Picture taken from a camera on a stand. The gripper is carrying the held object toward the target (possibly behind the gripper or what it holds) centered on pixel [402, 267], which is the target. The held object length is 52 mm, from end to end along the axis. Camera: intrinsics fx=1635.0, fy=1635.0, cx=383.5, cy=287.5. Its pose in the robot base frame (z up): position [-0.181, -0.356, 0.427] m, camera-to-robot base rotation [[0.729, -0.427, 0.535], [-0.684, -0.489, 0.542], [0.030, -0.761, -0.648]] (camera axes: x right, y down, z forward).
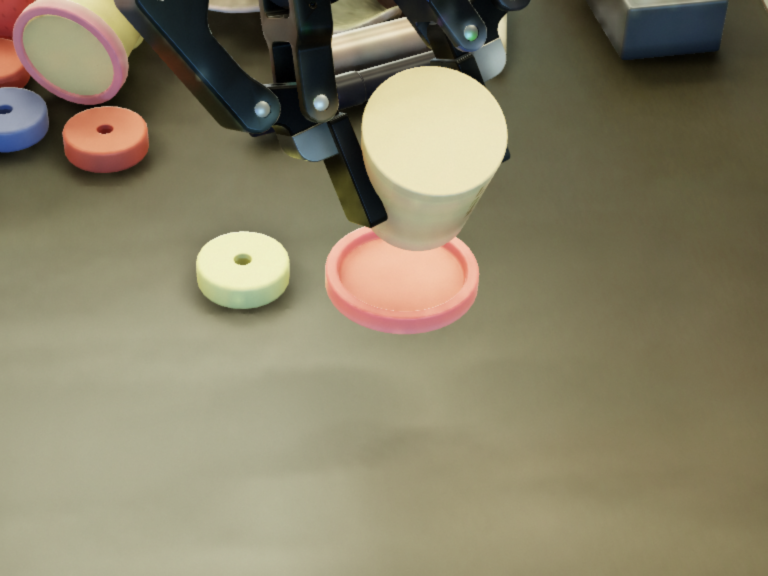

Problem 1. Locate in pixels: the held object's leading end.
[414, 201]

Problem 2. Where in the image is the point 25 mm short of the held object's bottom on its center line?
[424, 168]

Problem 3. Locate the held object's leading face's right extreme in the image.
[469, 206]

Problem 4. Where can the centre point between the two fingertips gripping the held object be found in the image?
[431, 194]

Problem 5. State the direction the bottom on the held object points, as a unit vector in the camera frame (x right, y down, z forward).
[-0.11, 0.38, 0.92]

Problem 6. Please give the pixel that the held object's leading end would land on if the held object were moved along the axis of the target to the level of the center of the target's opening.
[411, 265]

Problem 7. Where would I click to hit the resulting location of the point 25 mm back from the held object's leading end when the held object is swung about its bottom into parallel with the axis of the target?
[417, 141]

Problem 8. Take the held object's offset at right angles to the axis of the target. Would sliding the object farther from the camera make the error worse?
Yes

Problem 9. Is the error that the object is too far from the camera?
Yes

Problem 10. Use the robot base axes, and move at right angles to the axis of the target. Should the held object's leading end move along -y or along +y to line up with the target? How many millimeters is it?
1.1 mm +y

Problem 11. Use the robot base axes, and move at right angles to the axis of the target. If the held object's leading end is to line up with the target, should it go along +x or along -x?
-x

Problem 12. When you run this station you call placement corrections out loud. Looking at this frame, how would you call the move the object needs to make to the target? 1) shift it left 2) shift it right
1

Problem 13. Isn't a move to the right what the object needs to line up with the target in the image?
No

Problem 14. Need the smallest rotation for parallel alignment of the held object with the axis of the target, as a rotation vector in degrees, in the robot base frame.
[-23, 15, 0]

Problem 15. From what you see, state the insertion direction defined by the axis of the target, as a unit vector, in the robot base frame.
[0.00, 0.00, -1.00]

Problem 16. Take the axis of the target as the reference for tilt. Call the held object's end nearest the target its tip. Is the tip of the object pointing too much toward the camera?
No

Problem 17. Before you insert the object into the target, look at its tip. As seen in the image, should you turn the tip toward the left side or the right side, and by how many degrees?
The right side, 6 degrees
